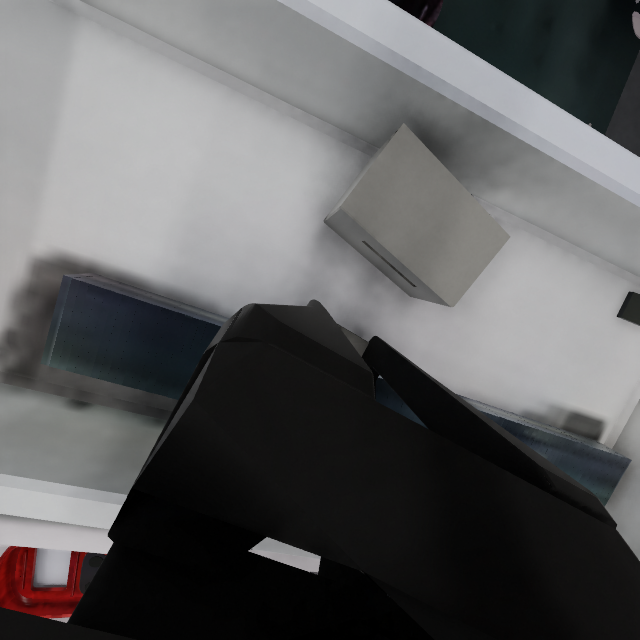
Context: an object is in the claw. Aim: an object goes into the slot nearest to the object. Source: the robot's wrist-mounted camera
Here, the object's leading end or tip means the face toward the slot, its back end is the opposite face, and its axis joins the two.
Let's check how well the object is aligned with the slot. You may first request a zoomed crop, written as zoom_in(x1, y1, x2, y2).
zoom_in(280, 210, 440, 370)
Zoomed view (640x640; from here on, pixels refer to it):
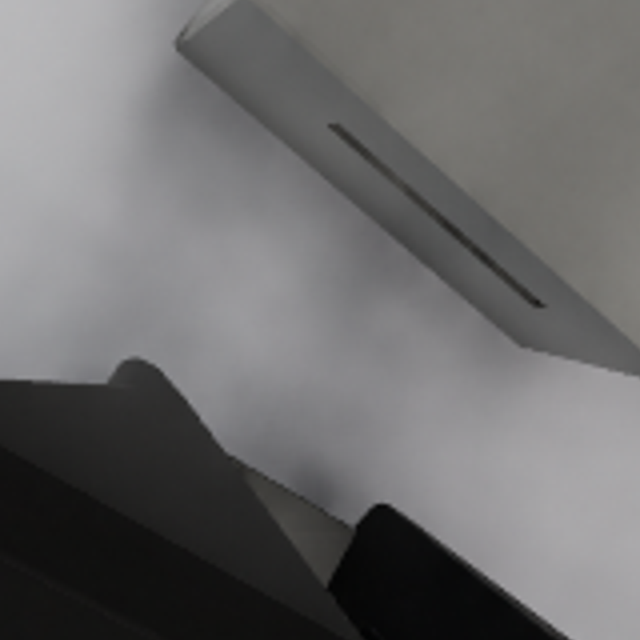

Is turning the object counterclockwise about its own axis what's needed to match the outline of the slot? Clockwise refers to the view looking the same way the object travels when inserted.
No

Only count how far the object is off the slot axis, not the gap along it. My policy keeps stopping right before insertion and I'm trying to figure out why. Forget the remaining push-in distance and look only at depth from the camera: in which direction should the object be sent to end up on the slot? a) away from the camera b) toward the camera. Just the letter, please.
b

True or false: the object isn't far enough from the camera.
False

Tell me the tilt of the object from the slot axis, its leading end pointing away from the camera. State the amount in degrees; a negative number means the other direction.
7

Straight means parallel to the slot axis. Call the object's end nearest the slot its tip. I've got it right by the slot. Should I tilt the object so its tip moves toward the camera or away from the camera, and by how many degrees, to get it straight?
Tip toward the camera, 7°

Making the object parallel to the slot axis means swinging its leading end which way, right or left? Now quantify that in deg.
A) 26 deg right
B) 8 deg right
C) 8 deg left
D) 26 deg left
B

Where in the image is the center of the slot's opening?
(438, 218)

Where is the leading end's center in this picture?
(243, 463)

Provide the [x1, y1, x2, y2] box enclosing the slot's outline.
[326, 122, 547, 308]

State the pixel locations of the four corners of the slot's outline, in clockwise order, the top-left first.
(326, 125), (337, 122), (547, 308), (531, 305)

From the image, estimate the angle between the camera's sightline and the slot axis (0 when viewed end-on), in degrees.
77 deg

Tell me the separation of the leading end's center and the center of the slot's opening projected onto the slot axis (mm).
31.4 mm

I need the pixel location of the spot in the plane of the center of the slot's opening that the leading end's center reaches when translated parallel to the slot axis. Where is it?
(433, 221)
